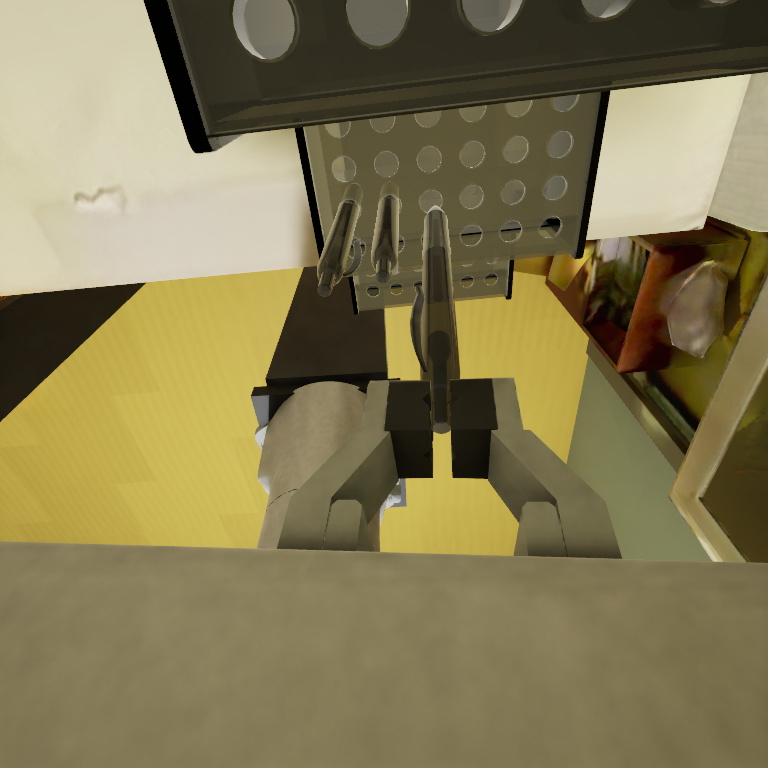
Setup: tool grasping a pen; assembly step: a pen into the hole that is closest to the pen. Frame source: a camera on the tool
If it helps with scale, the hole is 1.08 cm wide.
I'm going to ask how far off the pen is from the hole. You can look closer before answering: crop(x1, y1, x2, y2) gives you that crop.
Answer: crop(400, 160, 500, 260)
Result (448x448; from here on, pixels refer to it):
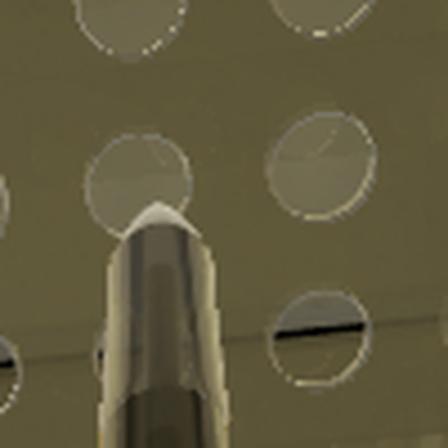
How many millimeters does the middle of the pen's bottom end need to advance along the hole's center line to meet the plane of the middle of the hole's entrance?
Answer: Hard to tell when looking along the axis: roughly 3 to 28 mm. A side view would settle it.
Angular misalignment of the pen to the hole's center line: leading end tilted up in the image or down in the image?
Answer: Up
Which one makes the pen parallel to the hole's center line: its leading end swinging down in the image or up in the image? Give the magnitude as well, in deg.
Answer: Down, 5°
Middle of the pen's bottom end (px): (158, 218)
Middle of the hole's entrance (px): (139, 189)
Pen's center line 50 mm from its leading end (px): (164, 420)
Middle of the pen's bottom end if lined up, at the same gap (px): (155, 227)
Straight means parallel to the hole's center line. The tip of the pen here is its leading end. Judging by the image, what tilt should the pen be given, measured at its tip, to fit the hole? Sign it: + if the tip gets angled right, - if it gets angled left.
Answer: -6°
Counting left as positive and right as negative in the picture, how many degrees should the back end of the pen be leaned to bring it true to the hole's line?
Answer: -6°
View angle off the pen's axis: 19°
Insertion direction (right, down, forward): [-0.02, -0.57, 0.82]
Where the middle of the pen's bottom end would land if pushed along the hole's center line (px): (141, 181)
